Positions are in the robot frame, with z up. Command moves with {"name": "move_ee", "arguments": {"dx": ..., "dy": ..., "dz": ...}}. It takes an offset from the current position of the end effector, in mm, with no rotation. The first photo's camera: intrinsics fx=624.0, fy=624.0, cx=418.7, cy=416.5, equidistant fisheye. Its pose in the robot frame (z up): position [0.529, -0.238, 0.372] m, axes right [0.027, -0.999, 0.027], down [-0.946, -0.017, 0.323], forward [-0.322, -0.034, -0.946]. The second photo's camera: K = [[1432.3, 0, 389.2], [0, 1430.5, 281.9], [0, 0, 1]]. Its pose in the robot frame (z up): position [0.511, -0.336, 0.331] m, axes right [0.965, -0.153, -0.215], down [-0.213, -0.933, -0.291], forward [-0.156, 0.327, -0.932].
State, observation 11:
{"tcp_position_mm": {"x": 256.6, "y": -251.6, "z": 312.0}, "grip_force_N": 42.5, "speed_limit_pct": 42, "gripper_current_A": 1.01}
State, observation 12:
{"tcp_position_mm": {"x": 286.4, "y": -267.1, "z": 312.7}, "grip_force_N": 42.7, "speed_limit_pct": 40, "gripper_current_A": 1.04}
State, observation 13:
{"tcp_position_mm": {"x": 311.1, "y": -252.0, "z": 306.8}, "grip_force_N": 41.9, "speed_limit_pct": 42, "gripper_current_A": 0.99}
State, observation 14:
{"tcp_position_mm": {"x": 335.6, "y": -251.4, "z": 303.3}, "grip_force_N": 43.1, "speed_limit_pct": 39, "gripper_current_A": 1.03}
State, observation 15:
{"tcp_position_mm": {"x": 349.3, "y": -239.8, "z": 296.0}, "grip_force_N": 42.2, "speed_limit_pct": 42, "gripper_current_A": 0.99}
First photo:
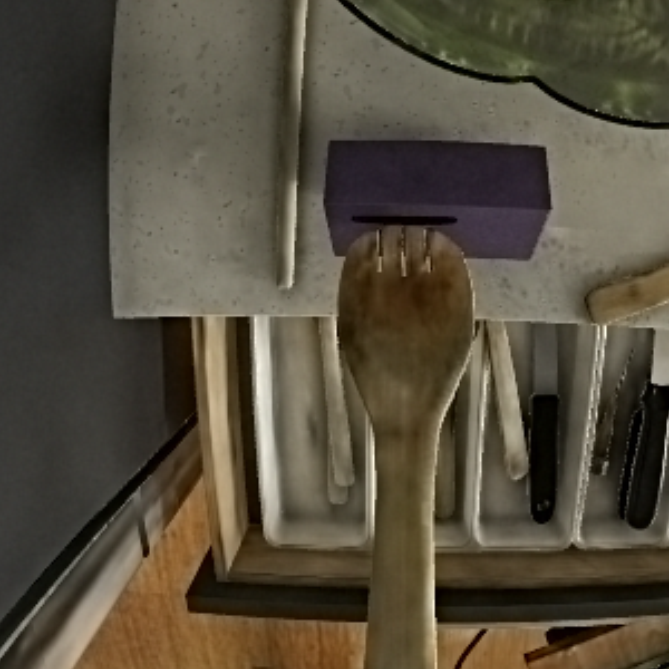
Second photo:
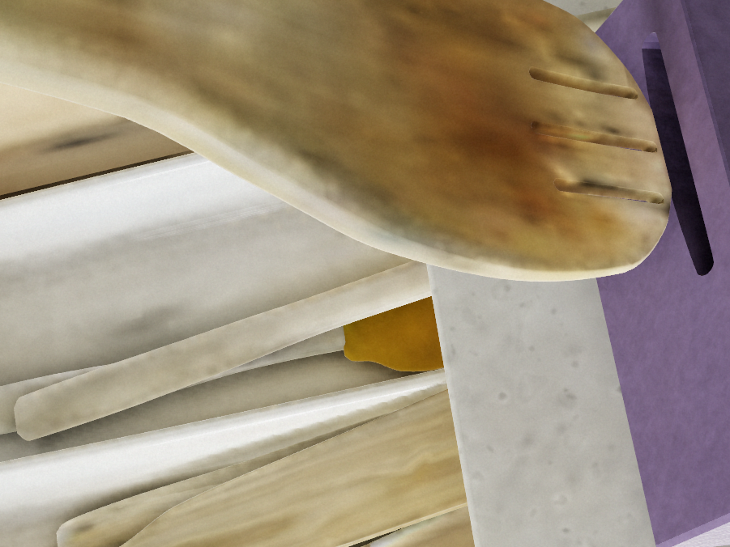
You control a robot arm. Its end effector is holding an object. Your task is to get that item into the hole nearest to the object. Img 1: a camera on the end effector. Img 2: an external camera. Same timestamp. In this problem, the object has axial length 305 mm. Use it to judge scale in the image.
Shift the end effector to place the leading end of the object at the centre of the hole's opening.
{"name": "move_ee", "arguments": {"dx": 2.6, "dy": 0.0, "dz": -1.9}}
